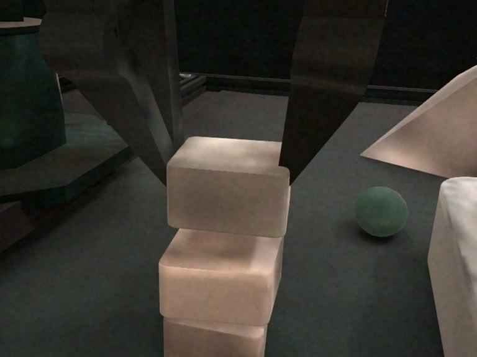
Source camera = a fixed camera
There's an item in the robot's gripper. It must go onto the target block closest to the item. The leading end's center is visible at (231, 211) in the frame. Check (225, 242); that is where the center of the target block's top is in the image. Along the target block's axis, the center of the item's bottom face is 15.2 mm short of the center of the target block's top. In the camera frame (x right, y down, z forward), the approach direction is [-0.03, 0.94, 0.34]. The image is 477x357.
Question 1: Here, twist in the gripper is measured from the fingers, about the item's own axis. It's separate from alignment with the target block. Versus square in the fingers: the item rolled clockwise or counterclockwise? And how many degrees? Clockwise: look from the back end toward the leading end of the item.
6.9° counterclockwise
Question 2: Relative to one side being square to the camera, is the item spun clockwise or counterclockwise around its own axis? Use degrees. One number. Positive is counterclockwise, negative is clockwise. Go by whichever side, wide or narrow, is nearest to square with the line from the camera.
-7.5
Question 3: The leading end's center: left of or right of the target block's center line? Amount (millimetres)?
1.6 mm right
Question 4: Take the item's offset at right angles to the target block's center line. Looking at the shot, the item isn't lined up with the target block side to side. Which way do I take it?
Left
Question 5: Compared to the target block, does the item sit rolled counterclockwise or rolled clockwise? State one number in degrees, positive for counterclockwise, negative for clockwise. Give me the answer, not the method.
-0.6
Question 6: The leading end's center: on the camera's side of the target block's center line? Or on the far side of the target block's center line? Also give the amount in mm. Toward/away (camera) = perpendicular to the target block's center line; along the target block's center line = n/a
6.0 mm to the camera's side
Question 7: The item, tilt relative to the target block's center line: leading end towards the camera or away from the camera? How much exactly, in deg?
1.7° towards
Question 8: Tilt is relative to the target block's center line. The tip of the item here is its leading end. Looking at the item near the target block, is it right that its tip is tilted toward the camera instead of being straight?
Yes
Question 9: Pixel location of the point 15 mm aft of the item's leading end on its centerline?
(232, 171)
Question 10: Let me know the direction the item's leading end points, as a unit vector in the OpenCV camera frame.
[-0.03, 0.95, 0.31]
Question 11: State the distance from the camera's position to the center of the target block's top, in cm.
20.5 cm
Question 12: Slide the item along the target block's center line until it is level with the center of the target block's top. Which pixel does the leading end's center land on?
(229, 250)
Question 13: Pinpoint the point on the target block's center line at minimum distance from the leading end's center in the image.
(226, 205)
